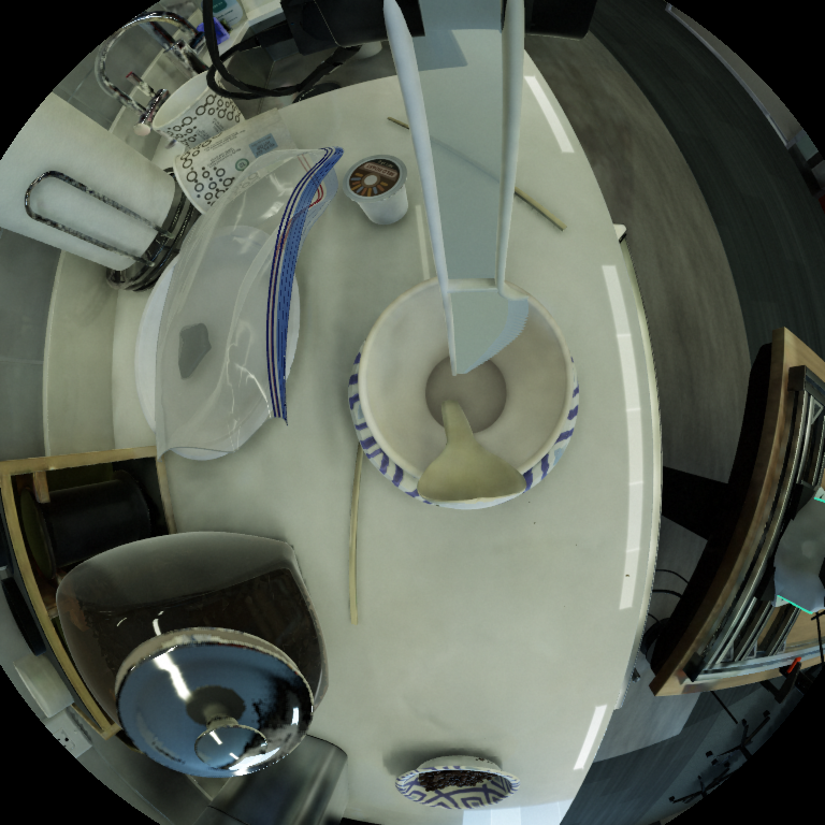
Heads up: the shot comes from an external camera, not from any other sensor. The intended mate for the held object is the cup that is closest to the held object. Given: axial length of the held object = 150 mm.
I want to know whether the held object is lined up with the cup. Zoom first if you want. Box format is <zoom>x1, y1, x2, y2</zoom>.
<zoom>300, 180, 680, 560</zoom>
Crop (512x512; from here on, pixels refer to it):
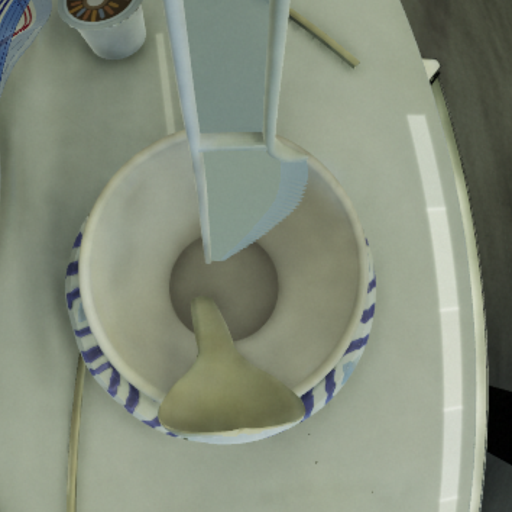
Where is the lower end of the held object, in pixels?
(216, 260)
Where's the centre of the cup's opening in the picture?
(223, 265)
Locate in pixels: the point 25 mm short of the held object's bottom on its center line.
(214, 233)
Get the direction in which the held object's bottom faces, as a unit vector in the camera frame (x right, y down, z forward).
[0.16, 0.13, 0.98]
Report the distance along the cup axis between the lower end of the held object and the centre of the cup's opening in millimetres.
Hard to tell when looking along the axis: about 0 to 7 mm. A look from the side would help.
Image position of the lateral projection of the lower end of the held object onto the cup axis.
(223, 263)
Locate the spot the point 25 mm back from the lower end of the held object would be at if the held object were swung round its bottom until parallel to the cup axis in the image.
(215, 248)
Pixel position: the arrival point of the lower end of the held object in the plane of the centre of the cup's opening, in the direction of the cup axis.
(217, 261)
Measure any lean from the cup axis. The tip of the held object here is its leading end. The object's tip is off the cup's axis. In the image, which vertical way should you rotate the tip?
Up
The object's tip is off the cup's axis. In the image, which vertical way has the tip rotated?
Down
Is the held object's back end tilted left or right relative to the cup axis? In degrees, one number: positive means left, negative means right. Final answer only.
0
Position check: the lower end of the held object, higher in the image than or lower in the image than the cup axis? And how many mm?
Higher, 1 mm
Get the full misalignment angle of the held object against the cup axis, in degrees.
8 degrees
